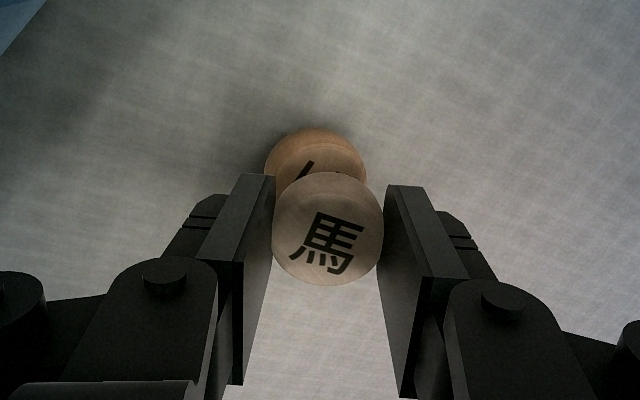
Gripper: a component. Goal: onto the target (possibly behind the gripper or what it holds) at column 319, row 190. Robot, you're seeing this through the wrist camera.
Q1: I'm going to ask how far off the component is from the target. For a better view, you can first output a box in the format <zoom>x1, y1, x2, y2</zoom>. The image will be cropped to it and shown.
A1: <zoom>240, 90, 420, 270</zoom>
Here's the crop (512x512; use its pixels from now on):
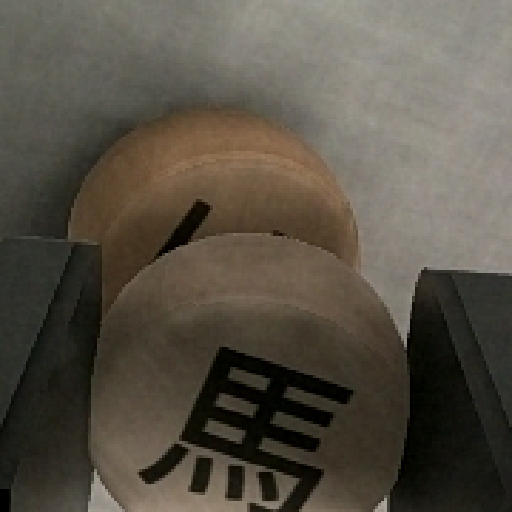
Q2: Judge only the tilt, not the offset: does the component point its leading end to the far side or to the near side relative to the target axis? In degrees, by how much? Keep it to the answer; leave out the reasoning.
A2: far side, 7°
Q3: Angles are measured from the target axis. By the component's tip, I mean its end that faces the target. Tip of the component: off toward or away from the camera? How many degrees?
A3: Away, 7°
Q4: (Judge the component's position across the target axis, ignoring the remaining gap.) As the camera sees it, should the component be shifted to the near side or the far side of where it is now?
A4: the near side
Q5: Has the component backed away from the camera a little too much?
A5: Yes
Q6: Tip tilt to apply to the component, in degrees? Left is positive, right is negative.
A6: +13°
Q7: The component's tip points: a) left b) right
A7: b
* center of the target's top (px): (226, 286)
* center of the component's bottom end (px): (249, 362)
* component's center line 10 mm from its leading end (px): (246, 435)
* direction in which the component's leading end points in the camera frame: [0.03, -0.51, 0.86]
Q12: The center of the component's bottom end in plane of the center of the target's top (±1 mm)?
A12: no
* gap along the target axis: 7.4 mm
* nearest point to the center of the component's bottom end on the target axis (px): (247, 334)
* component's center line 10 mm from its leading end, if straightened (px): (281, 437)
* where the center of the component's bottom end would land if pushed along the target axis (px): (228, 313)
